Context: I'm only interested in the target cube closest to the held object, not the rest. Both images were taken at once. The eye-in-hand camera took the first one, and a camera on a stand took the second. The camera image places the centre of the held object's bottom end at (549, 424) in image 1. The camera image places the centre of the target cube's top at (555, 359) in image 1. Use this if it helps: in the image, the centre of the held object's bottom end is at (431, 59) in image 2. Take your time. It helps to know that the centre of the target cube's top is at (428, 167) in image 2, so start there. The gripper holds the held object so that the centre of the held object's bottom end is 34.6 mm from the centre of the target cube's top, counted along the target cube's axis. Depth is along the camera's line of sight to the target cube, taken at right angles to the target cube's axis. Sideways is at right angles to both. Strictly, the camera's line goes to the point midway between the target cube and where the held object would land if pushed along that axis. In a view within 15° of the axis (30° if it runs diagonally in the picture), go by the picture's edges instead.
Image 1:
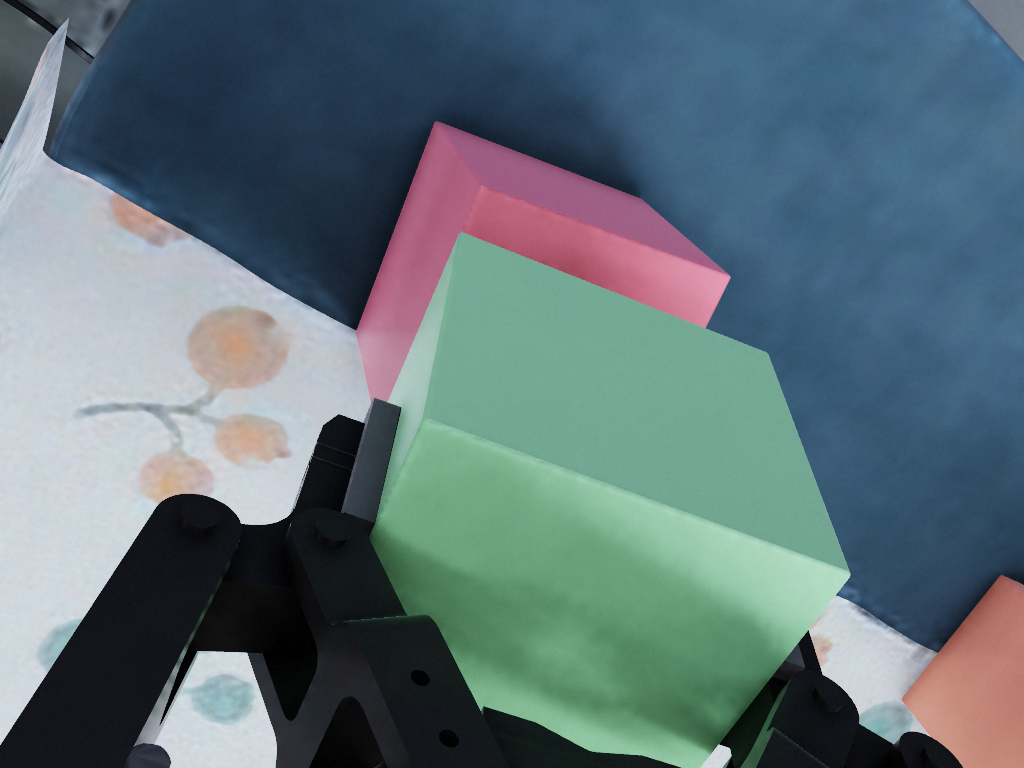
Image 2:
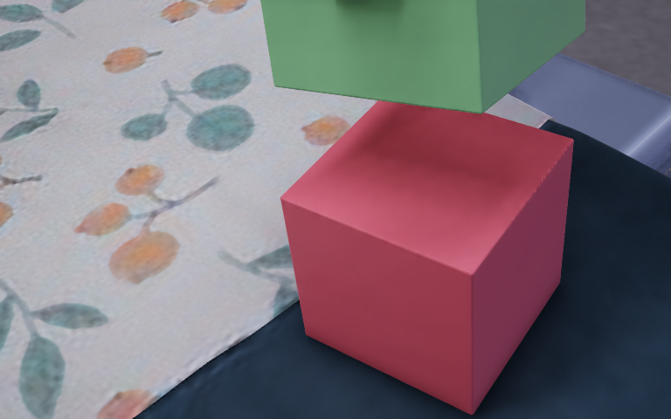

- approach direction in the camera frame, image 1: [-0.22, -0.43, 0.88]
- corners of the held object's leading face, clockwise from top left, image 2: (272, 87), (395, 19), (586, 32), (482, 115)
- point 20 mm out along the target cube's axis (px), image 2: (426, 118)
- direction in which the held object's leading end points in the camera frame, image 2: [0.13, 0.88, 0.46]
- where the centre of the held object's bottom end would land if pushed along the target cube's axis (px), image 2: (434, 147)
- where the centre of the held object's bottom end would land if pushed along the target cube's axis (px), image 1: (515, 360)
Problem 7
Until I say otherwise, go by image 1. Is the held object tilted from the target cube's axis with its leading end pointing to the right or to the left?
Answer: right
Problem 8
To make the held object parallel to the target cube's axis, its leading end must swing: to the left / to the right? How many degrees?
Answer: 15° left
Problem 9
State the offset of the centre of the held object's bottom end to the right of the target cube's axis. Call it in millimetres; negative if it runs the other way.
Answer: -8.9
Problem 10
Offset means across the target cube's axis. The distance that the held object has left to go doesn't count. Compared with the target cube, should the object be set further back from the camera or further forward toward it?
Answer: Further back
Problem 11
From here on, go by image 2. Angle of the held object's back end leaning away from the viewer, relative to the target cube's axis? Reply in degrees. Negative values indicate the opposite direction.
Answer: +15
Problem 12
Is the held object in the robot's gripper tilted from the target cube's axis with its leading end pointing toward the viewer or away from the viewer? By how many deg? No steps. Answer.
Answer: 15° toward
